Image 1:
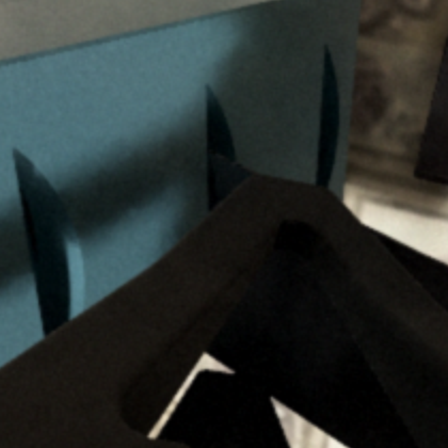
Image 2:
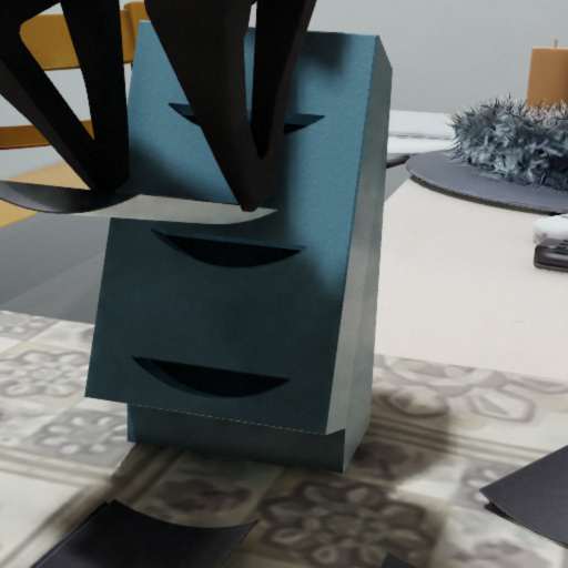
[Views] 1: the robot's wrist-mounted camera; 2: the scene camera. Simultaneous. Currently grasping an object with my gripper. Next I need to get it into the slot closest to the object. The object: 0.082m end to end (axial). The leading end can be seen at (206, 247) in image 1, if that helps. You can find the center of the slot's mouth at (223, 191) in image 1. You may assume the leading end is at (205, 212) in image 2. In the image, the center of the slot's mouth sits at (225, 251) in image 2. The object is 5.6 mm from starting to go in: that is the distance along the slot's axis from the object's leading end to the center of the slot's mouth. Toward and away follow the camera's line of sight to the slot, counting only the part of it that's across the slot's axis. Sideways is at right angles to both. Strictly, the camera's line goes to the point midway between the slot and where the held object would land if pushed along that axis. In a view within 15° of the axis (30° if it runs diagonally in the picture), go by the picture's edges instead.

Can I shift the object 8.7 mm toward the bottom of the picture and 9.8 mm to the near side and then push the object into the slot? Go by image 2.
No. Swing the object's rear end 10° toward the top of the picture and 7° to the near side, pivoting on its leading end. Then make that move, and guide it straight in.
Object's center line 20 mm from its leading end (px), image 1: (286, 293)
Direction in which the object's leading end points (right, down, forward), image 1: [-0.82, -0.39, 0.42]
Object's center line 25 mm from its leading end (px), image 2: (165, 209)
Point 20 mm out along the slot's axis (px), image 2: (206, 244)
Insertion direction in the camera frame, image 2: [0.22, 0.08, 0.97]
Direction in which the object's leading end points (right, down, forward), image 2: [0.39, -0.02, 0.92]
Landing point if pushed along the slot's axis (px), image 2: (210, 215)
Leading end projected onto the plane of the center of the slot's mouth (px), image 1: (187, 237)
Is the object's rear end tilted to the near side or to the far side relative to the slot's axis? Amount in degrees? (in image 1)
12° to the far side
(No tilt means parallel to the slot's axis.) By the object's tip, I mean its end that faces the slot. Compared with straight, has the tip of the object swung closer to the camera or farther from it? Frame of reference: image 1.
closer
